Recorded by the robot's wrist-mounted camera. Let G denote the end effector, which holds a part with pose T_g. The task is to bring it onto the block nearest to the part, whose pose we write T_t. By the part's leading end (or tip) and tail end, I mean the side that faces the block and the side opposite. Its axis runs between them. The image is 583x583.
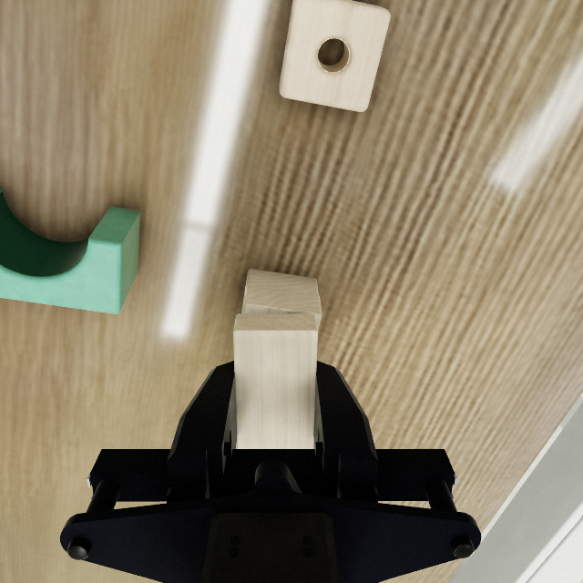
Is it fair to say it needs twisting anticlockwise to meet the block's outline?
No

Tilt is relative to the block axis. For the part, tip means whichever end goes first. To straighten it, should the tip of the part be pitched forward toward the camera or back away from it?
The tip should be pitched forward toward the camera.

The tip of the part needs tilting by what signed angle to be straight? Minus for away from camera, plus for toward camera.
+10°

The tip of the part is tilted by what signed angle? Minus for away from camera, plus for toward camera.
-10°

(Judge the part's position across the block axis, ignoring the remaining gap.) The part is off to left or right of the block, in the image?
Right

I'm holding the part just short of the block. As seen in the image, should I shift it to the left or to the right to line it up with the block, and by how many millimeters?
To the left, 1.7 mm

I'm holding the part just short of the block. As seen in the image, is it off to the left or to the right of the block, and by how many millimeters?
To the right, 1.7 mm
